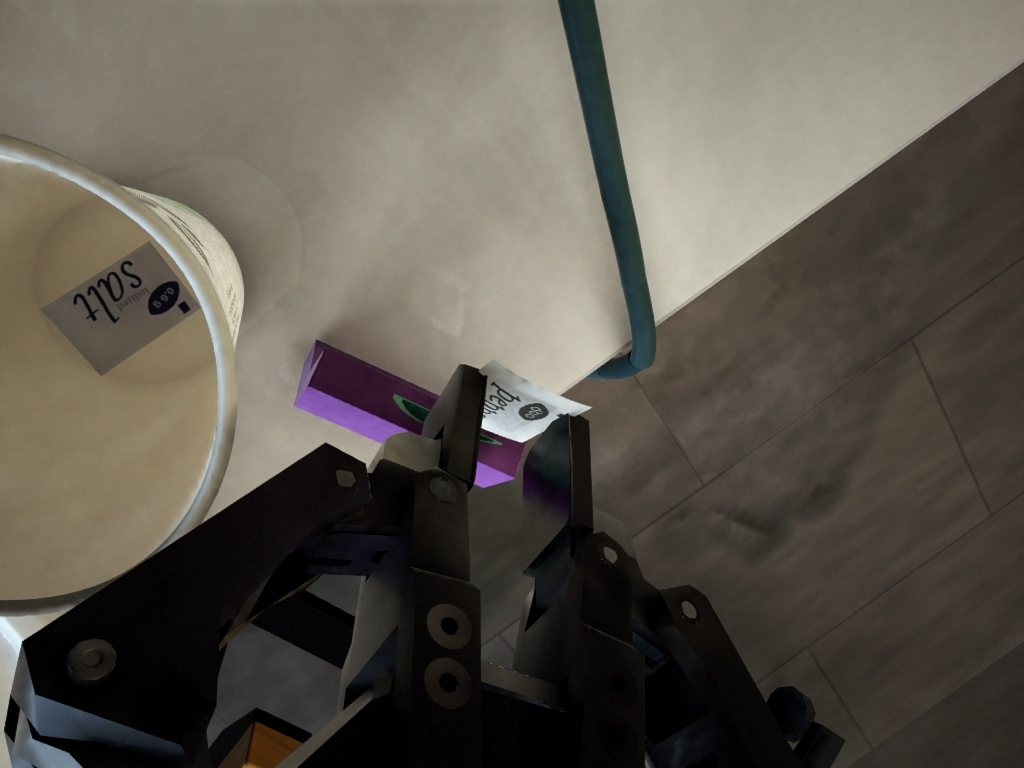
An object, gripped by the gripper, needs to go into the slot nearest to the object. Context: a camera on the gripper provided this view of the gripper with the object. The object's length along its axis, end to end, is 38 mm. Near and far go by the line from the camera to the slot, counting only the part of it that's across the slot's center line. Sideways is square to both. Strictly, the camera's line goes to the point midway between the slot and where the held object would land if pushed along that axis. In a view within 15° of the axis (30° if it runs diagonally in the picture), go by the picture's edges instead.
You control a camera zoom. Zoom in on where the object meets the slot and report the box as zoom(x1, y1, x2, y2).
zoom(300, 290, 580, 570)
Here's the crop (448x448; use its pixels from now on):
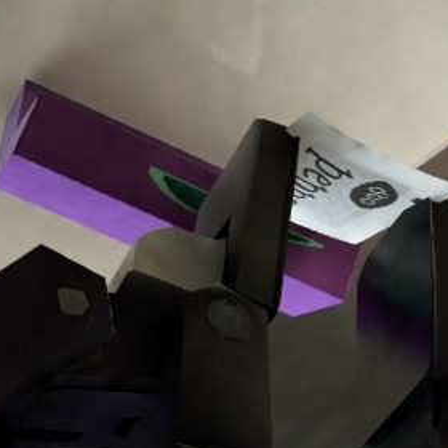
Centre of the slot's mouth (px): (235, 217)
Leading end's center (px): (287, 216)
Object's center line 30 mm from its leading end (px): (365, 168)
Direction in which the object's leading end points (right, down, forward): [-0.42, 0.29, 0.86]
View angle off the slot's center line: 22 degrees
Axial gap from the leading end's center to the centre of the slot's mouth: 2.6 mm
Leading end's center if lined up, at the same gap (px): (240, 214)
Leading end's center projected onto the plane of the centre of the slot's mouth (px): (281, 219)
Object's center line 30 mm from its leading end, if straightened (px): (361, 179)

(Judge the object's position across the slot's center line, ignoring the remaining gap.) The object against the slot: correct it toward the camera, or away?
toward the camera

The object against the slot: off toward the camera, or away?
away

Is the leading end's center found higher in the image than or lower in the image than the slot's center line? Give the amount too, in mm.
Lower, 4.0 mm

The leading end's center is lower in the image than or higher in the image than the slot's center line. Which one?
Lower

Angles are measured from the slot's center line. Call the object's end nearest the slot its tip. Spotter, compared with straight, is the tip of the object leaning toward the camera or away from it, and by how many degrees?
Toward the camera, 3°

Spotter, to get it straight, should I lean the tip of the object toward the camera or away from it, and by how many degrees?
Away from the camera, 3°
